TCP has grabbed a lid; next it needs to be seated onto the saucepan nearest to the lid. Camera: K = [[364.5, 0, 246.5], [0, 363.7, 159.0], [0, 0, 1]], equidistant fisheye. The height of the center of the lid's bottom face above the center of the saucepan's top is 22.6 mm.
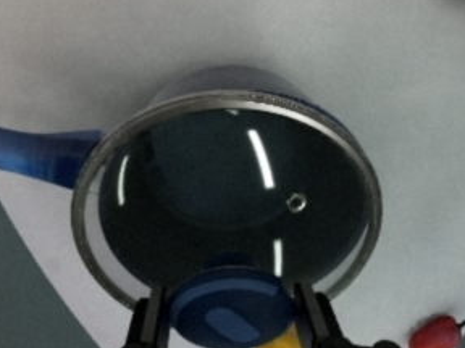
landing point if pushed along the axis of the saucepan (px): (225, 214)
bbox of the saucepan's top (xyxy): [98, 89, 373, 309]
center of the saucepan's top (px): (239, 225)
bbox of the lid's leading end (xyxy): [73, 89, 378, 327]
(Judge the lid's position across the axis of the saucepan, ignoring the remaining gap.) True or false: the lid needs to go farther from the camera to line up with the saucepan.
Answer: True
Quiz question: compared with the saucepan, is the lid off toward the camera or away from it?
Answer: Toward it
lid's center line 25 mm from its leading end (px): (229, 274)
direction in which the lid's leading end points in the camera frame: [-0.08, -0.50, 0.86]
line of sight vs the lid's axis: 42.9 degrees
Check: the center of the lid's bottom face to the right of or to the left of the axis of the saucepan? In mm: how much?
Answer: 7.8 mm left
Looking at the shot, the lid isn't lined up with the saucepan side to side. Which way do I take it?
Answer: Right
